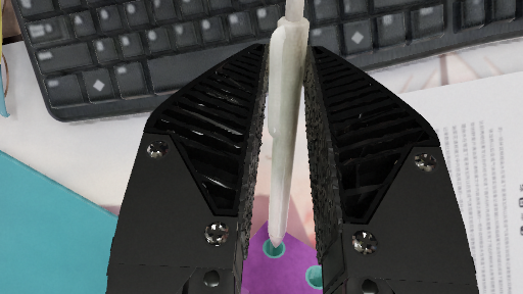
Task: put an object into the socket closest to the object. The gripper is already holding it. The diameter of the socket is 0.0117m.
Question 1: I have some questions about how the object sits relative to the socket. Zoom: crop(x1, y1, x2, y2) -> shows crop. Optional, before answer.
crop(210, 180, 320, 290)
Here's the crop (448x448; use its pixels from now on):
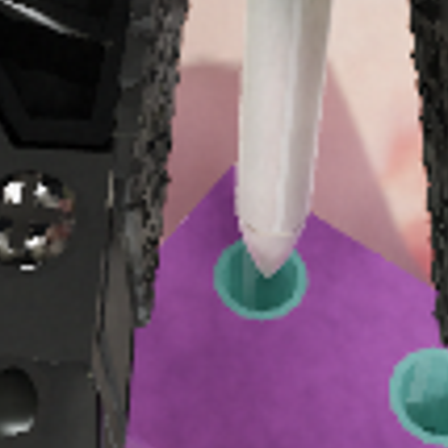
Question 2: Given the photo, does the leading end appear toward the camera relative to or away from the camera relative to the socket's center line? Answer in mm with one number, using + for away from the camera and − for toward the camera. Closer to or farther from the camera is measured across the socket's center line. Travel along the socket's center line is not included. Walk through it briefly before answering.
Leading end at (267, 272), socket at (260, 276)
Gap along the axis ≈ 8.4 mm
Pushed straight in, it lands at (265, 301)
Its miss has a component of 24.4 px toward the camera
Scale that way ≈ 5.96 px/mm
Offset = 24.4 / 5.96 = 4.1 mm
So: -4.1
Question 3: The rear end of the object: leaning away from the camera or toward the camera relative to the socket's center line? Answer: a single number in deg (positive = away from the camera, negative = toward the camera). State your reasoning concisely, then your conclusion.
Leading end at (267, 272)
50 mm back along its center line: (284, 51)
If it were straight, that would be at (279, 55)
The difference has a component of 4.8 px away from the camera
At about 6.38 px/mm, that's 4.8 / 6.38 = 0.8 mm
Its rear end leans asin(0.8 / 50) = 1° that way, so its leading end points toward the camera
So: +1
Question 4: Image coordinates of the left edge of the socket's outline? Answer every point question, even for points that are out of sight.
(222, 274)
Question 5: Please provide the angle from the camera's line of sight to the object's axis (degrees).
31°
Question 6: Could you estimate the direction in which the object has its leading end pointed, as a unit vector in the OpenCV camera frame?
[-0.01, 0.75, 0.66]
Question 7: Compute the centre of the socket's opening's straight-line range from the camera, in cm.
20.5 cm
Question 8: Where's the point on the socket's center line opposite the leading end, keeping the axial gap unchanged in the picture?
(262, 247)
